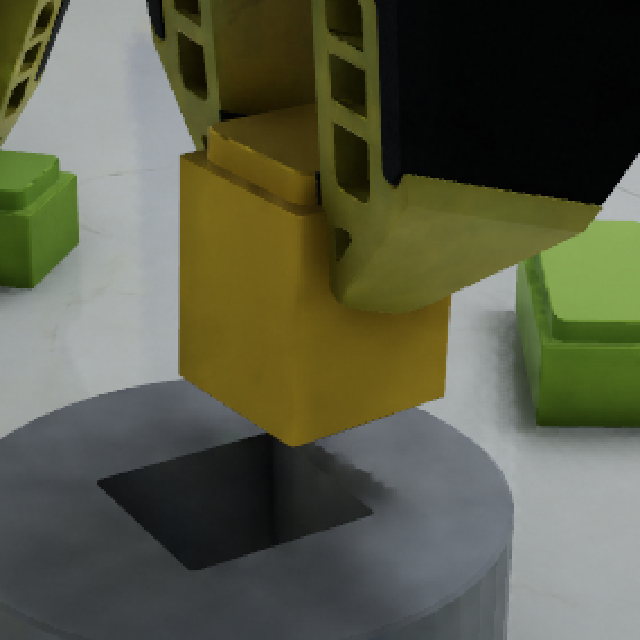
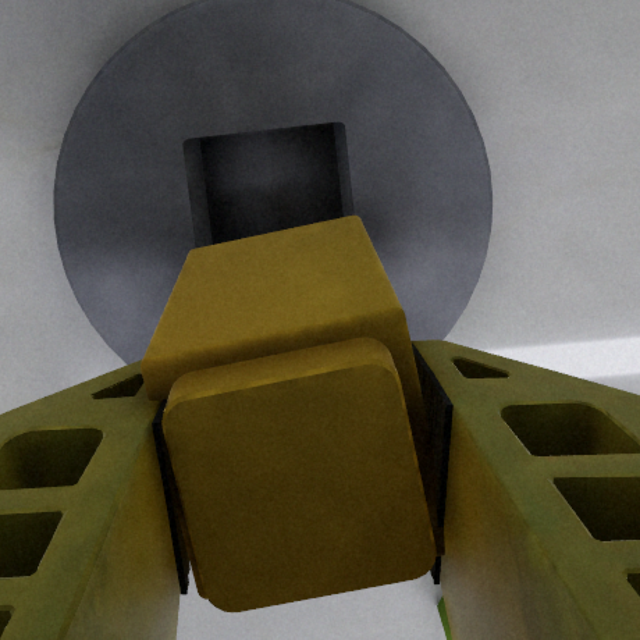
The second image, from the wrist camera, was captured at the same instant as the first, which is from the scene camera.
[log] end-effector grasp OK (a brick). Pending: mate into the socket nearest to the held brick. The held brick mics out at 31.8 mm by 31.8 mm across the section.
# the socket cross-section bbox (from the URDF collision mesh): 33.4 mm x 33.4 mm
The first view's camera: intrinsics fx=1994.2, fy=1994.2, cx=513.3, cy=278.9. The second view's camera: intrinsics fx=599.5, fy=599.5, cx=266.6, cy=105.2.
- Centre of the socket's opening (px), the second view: [272, 210]
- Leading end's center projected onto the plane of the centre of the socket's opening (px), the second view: [289, 282]
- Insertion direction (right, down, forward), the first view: [-0.05, 0.92, 0.39]
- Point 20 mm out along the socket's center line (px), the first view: [232, 386]
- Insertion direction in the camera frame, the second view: [0.01, -0.08, 1.00]
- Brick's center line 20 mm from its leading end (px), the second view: [294, 374]
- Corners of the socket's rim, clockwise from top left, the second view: [181, 139], [344, 121], [361, 279], [201, 297]

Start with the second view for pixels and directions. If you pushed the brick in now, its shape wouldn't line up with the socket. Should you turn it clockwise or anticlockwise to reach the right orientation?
Turn it clockwise.

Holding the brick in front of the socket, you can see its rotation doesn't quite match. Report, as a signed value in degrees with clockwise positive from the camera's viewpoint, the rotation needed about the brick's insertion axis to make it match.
+6 degrees

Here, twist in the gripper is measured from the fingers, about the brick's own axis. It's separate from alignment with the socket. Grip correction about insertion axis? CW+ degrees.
+10°

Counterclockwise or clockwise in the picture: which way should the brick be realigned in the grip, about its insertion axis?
clockwise
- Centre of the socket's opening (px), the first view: [233, 497]

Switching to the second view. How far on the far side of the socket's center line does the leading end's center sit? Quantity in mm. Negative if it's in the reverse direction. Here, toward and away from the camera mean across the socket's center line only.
15.5

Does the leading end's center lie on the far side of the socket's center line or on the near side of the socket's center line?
Far side

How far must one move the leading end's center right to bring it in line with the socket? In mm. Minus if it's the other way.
-2.9

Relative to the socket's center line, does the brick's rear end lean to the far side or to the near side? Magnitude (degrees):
1° to the far side
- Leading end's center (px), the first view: [311, 385]
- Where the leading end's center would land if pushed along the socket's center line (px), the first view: [311, 468]
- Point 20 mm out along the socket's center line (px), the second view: [272, 239]
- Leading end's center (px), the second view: [291, 314]

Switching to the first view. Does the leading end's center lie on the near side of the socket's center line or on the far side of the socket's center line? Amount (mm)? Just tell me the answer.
9.4 mm to the far side

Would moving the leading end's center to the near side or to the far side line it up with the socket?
Near side
